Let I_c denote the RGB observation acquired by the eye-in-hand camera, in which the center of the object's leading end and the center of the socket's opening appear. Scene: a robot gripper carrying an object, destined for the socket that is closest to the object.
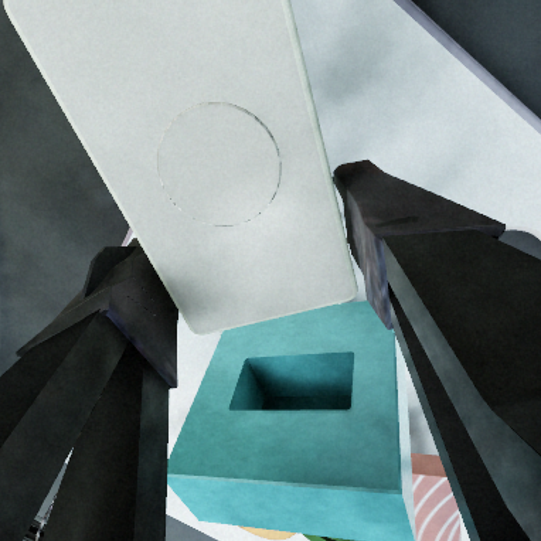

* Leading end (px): (274, 292)
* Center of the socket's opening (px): (291, 380)
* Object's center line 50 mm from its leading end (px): (178, 59)
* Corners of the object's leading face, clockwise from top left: (209, 286), (347, 249), (359, 300), (194, 339)
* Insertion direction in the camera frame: [0.33, 0.78, 0.52]
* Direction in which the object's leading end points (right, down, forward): [0.34, 0.79, 0.51]
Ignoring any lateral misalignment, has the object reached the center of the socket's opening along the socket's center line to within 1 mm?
No
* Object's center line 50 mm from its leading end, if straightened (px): (181, 58)
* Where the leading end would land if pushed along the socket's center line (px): (322, 414)
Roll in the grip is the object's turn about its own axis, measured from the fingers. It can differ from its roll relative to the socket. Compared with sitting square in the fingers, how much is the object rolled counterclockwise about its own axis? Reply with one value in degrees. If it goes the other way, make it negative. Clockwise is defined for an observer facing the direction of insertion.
-0.7
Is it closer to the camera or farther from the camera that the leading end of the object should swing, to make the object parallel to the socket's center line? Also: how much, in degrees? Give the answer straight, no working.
Farther, 0.9°
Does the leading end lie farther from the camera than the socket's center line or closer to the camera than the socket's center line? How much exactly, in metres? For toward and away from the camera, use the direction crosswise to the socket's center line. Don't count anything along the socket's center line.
Closer, 0.0169 m
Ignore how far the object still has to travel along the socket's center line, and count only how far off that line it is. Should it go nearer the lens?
No
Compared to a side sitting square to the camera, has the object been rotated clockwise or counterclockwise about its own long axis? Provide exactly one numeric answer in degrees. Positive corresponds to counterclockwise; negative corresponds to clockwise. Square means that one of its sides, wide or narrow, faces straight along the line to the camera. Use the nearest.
-14.4
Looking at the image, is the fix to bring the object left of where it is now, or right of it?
The fix is to bring it left.
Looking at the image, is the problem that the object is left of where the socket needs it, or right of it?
It's right of it.
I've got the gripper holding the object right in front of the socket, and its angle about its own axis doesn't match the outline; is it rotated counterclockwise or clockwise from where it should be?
It's rotated 10.5° counterclockwise from where it should be.
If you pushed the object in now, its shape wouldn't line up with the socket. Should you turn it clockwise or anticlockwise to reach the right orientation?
Turn it clockwise.
